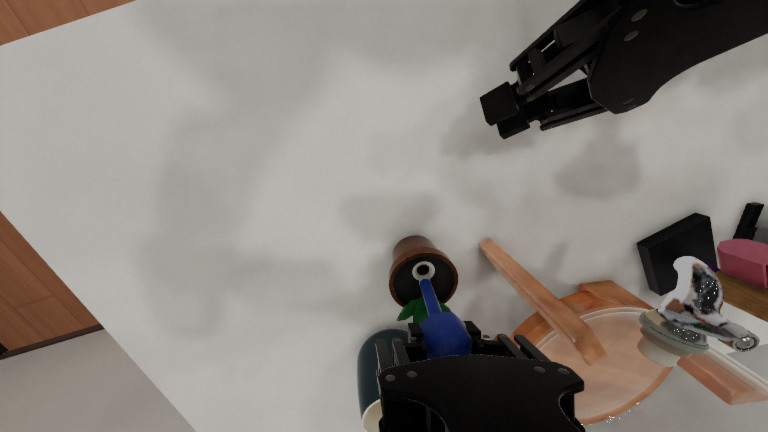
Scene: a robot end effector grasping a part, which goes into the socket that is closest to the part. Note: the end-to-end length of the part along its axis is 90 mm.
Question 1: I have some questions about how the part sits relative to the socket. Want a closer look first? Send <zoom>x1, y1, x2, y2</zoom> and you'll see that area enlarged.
<zoom>370, 250, 470, 350</zoom>
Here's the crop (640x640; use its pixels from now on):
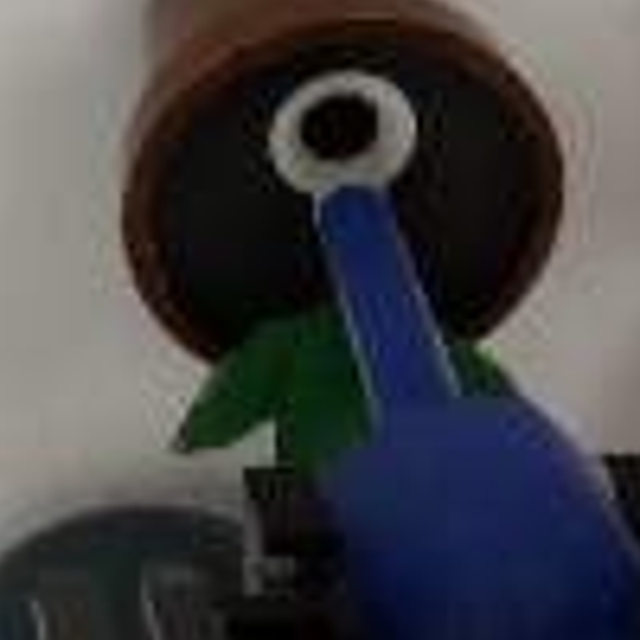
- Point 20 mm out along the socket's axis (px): [372, 217]
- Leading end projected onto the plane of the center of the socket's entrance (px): [339, 175]
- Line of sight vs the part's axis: 34 degrees
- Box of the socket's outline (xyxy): [293, 93, 392, 179]
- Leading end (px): [343, 187]
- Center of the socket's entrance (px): [343, 137]
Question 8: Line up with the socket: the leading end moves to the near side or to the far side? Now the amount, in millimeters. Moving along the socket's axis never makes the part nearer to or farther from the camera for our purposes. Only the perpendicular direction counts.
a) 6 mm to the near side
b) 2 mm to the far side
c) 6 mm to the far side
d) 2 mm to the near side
a
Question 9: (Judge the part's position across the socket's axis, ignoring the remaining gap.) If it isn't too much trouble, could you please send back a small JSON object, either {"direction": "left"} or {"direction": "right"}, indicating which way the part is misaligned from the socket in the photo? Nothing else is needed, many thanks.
{"direction": "left"}
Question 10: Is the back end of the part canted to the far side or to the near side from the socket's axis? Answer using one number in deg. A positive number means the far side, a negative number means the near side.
-2
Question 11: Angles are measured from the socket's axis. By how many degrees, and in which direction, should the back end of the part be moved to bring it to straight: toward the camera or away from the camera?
2°, away from the camera
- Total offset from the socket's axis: 7 mm
